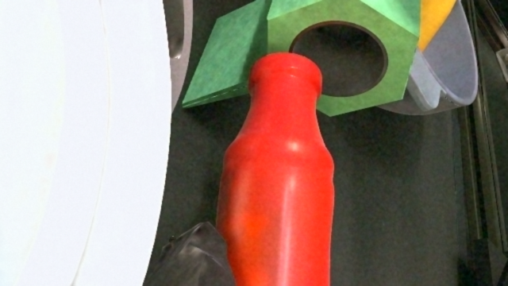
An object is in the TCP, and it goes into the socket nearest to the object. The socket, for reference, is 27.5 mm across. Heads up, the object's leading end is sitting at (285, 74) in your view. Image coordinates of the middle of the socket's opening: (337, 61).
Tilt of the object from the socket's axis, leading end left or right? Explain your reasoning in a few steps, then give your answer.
Leading end at (285, 74)
50 mm back along its center line: (272, 235)
If it were straight, that would be at (248, 218)
The difference has a component of 25.7 px right
At about 4.19 px/mm, that's 25.7 / 4.19 = 6.1 mm
Its back end leans asin(6.1 / 50) = 7° that way, so its leading end points left
Final answer: Left
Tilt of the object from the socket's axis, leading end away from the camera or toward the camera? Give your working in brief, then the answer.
If it were straight, the object would be seen about 44° from end-on
It's seen about 52° from end-on
Its back end leans 52 - 44 = 8° away from the camera, so its leading end points toward the camera
Final answer: Toward
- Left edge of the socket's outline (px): (292, 52)
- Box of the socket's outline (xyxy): [291, 24, 384, 94]
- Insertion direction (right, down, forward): [0.21, -0.76, 0.62]
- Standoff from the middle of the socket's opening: 8.8 mm
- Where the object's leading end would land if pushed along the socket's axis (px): (290, 54)
